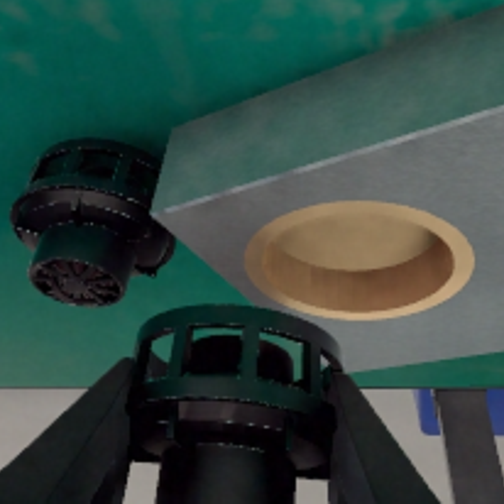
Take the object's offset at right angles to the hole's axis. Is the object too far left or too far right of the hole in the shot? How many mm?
Left, 23 mm
